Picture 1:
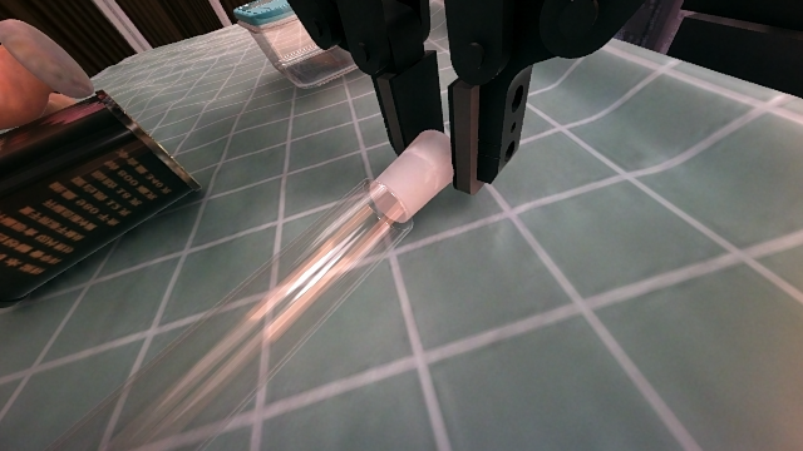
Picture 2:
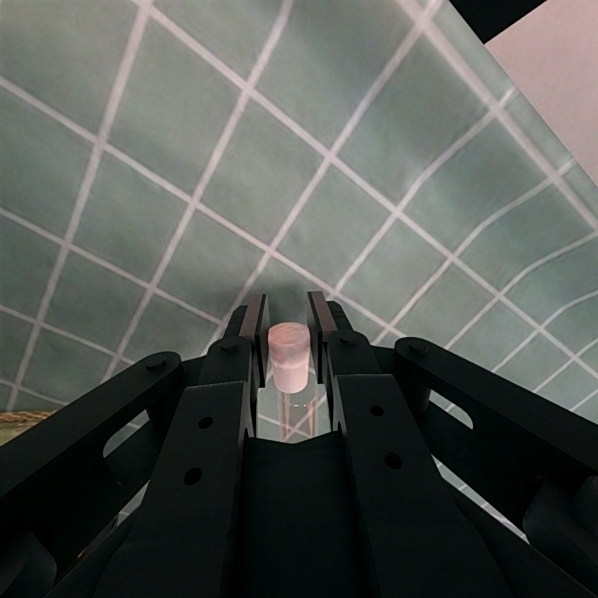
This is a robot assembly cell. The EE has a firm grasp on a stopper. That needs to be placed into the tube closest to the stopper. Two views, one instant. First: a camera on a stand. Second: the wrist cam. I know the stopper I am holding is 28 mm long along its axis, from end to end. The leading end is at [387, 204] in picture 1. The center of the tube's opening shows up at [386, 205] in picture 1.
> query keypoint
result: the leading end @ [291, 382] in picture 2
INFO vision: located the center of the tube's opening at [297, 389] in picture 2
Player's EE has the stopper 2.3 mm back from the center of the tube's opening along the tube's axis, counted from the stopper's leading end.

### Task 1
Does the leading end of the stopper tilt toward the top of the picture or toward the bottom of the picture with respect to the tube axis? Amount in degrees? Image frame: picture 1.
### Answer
0°

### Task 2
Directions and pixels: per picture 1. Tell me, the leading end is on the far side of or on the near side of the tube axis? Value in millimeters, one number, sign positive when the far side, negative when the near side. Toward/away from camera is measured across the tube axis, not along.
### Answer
4.4

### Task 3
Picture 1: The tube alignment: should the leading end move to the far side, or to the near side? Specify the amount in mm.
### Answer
4.4 mm to the near side
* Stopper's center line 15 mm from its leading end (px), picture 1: [416, 176]
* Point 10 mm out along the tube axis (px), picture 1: [408, 185]
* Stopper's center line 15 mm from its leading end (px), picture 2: [289, 356]
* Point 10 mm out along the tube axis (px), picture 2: [297, 373]
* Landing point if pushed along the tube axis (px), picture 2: [291, 385]
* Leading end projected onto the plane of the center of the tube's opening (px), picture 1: [382, 209]
